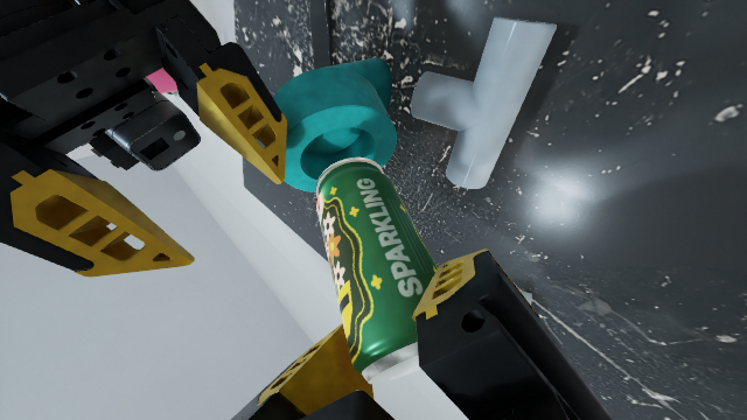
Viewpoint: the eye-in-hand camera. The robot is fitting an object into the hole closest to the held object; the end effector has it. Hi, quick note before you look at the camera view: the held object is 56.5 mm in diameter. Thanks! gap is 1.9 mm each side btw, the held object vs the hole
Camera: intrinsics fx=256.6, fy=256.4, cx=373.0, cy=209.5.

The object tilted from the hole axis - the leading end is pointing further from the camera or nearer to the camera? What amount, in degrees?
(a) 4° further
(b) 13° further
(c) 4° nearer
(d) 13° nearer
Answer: b
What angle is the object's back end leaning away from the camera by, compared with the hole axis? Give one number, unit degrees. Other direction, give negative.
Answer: -13
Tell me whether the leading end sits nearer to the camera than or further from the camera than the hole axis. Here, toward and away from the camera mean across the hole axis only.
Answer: Further
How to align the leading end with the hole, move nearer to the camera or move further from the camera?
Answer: Nearer
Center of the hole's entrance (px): (340, 157)
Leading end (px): (351, 186)
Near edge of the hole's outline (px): (330, 130)
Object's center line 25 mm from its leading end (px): (360, 210)
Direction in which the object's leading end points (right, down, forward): [-0.30, -0.72, 0.62]
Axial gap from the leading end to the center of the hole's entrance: 24.5 mm
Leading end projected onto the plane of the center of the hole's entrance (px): (341, 161)
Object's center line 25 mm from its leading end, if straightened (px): (361, 214)
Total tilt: 13°
